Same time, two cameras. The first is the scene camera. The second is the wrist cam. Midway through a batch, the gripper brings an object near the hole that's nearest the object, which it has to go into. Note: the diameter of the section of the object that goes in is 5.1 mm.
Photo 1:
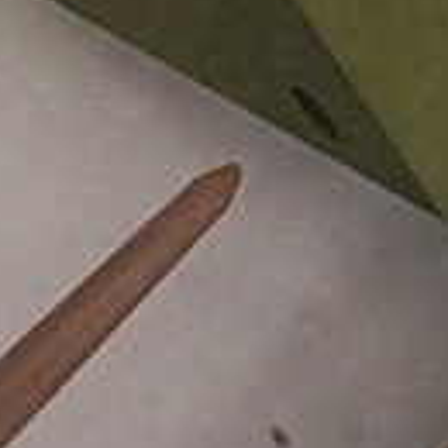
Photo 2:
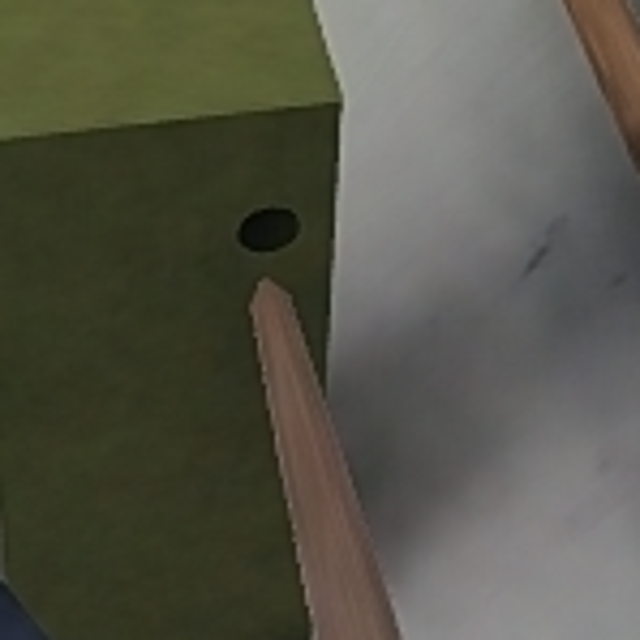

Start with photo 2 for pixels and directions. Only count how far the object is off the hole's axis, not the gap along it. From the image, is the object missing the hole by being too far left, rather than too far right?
Yes
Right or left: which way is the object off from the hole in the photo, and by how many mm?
Left, 2 mm
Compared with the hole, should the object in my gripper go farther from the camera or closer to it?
It should go farther from the camera.
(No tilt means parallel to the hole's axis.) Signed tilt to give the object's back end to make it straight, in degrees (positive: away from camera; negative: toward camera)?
+12°
